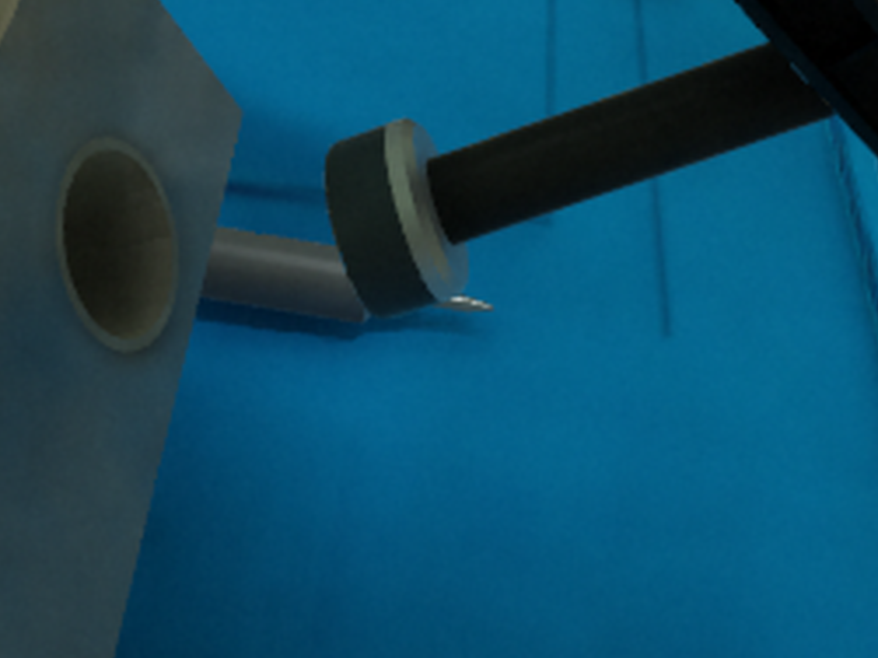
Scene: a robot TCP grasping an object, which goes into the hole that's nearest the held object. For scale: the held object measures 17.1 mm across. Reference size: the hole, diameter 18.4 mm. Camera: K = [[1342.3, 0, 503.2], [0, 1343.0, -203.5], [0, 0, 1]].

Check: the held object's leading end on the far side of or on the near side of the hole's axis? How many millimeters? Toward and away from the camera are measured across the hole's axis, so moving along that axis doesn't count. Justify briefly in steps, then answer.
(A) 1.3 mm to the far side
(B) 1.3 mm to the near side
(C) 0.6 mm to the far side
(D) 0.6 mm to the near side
Leading end at (353, 232), hole at (121, 241)
Gap along the axis ≈ 24.2 mm
Pushed straight in, it lands at (136, 288)
Its miss has a component of 7.7 px to the far side
Scale that way ≈ 5.77 px/mm
Offset = 7.7 / 5.77 = 1.3 mm
So: A
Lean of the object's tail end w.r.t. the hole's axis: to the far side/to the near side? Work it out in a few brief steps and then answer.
If it were straight, the object would be seen about 66° from end-on
It's seen about 76° from end-on
Its tail end leans 76 - 66 = 10° to the far side, so its leading end points to the near side
So: Far side
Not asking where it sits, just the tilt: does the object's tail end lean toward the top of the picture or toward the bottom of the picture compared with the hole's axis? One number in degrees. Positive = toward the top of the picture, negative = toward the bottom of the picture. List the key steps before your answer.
Leading end at (353, 232)
30 mm back along its center line: (649, 130)
If it were straight, that would be at (649, 154)
The difference has a component of 22.8 px toward the top of the picture
At about 11.18 px/mm, that's 22.8 / 11.18 = 2.0 mm
Its tail end leans asin(2.0 / 30) = 4° that way, so its leading end points toward the bottom of the picture
So: 4
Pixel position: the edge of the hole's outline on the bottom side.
(137, 337)
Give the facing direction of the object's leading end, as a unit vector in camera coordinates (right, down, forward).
[-0.94, 0.34, 0.04]
